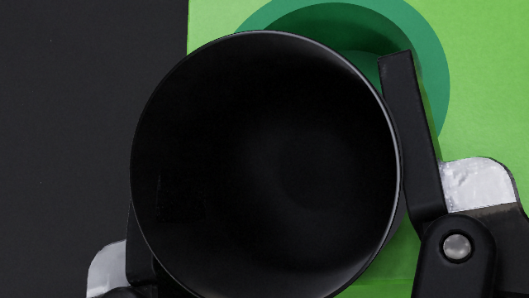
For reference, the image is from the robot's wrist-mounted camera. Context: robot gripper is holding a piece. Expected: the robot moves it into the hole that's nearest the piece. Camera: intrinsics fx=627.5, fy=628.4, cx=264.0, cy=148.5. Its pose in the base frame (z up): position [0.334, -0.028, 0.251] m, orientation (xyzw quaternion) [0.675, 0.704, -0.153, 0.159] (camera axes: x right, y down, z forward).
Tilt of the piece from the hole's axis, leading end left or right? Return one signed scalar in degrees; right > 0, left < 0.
1
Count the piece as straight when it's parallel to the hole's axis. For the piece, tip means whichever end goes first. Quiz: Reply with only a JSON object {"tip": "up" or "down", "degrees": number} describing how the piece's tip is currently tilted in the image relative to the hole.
{"tip": "up", "degrees": 16}
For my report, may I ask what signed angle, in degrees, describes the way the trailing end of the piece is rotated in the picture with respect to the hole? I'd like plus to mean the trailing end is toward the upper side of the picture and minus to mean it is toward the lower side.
-16°
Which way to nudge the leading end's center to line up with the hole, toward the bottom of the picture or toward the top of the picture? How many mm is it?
up, 24.5 mm
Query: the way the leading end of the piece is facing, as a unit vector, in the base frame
[0.03, -0.13, -0.99]
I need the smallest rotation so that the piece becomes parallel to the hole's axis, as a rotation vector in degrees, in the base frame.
[1, -16, 2]
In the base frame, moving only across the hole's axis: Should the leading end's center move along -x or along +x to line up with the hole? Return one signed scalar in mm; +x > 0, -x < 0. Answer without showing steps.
-23.2
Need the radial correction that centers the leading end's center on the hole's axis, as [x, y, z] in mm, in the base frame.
[-23.2, -3.7, -7.1]
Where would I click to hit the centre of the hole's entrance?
[321, 91]
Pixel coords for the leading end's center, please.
[318, 170]
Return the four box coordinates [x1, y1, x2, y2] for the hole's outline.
[227, 2, 423, 187]
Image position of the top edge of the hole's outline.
[318, 3]
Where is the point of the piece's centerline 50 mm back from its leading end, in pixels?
[260, 171]
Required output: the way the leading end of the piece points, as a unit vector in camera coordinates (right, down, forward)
[0.30, 0.03, 0.95]
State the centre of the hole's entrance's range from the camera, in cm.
18.0 cm
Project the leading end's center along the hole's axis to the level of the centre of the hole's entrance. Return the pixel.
[321, 174]
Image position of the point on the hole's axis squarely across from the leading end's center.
[318, 85]
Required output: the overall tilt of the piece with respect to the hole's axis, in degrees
16°
